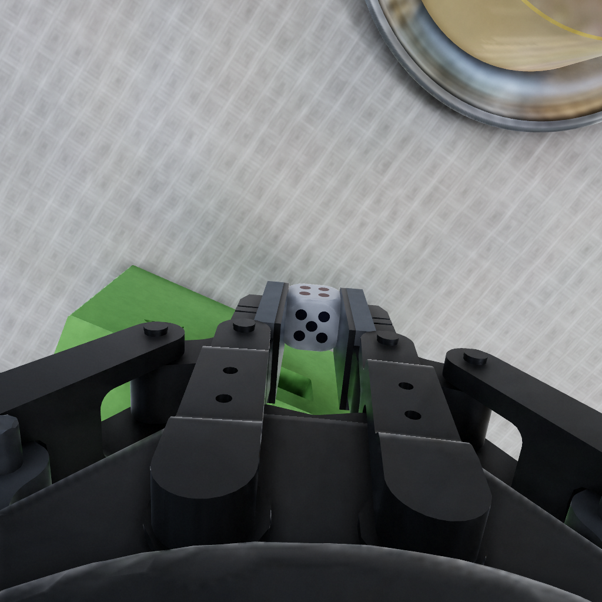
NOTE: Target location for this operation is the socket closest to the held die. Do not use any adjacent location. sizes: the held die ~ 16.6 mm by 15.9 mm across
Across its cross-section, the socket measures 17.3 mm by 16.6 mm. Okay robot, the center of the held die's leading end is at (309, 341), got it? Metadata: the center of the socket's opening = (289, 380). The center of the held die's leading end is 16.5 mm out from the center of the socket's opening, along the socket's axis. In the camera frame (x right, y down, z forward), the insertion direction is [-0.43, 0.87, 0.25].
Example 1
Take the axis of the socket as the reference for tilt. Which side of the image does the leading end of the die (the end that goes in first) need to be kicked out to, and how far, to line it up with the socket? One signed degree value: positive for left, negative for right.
20°
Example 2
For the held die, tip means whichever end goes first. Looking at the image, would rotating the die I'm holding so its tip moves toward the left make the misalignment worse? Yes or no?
No
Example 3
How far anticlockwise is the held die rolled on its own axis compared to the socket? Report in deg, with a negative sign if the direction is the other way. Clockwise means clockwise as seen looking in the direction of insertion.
-4
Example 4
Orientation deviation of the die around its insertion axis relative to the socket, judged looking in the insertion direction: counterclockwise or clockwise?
clockwise
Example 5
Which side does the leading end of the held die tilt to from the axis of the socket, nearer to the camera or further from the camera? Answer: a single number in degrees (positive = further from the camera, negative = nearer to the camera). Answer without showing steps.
7
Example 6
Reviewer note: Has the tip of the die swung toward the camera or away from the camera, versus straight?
The tip has swung 7° away from the camera.
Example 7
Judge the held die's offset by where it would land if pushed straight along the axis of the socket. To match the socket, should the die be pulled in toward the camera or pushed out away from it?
Pushed out
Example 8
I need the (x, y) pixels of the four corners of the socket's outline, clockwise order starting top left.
(265, 360), (311, 379), (314, 402), (264, 381)
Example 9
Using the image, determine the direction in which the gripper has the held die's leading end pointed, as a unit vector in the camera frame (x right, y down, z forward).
[-0.08, 0.94, 0.33]
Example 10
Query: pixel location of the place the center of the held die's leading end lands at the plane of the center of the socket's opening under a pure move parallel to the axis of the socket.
(287, 384)
